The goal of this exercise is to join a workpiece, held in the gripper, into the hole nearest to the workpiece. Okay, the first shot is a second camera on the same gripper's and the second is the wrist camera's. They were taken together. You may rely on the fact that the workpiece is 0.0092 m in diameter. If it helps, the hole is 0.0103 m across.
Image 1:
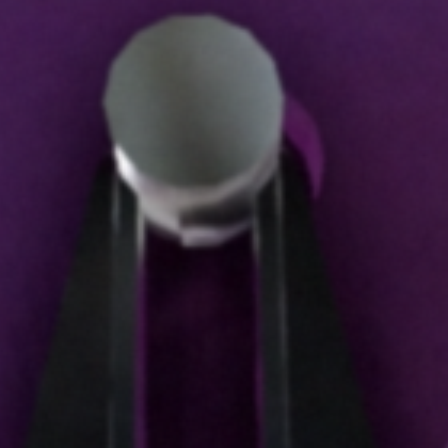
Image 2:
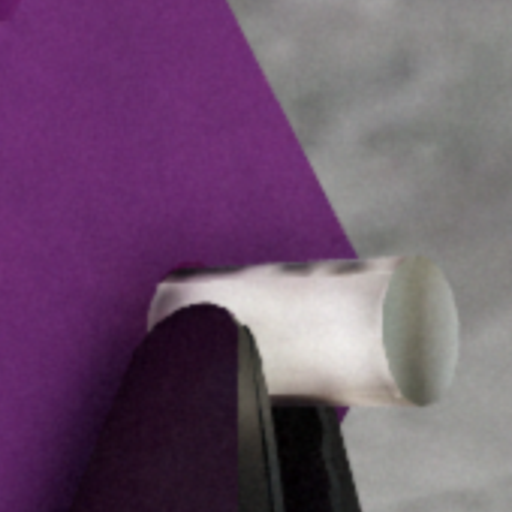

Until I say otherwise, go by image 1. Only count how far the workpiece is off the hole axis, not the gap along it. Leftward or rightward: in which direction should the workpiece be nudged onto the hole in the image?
Rightward
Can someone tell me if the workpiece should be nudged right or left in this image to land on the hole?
It should be nudged right.
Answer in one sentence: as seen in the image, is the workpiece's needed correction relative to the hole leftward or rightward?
Its needed correction is rightward.
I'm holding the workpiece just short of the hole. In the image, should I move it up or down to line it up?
up
